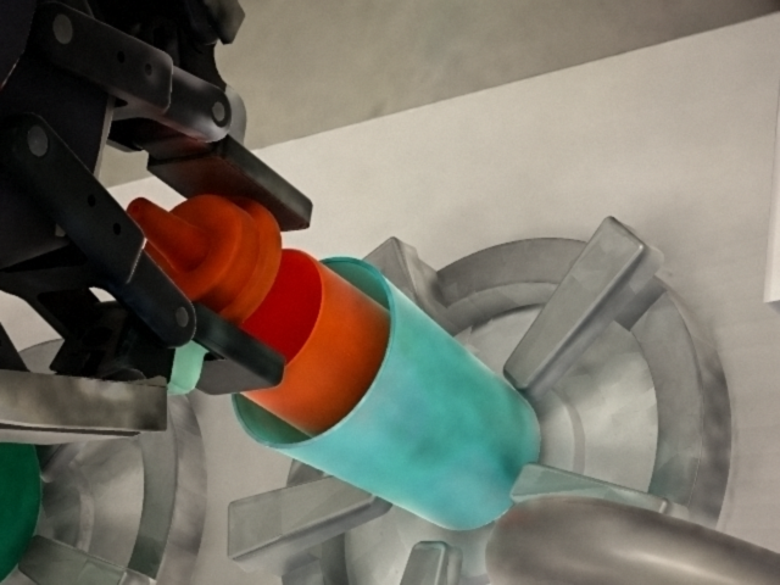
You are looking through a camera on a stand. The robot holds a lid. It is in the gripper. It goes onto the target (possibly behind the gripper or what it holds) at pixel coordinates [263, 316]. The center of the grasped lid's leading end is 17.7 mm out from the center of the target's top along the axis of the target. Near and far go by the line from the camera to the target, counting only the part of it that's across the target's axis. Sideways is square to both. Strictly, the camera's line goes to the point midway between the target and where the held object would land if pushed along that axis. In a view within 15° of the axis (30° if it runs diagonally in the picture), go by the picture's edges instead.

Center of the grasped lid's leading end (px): (217, 271)
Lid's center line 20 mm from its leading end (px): (163, 230)
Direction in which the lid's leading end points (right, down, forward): [0.53, 0.44, 0.72]
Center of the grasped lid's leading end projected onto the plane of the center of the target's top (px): (267, 303)
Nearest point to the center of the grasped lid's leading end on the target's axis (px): (212, 284)
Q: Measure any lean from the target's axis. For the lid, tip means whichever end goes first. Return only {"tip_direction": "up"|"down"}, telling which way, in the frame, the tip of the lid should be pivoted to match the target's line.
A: {"tip_direction": "up"}
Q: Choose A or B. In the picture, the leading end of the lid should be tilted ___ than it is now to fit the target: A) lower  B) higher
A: B
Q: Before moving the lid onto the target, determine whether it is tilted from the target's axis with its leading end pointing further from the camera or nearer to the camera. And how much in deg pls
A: Further, 3 degrees
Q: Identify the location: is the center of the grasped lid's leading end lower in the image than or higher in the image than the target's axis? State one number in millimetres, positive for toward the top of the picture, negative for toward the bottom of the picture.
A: +3.0
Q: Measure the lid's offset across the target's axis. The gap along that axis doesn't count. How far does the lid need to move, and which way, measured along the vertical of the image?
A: 3.0 mm toward the bottom
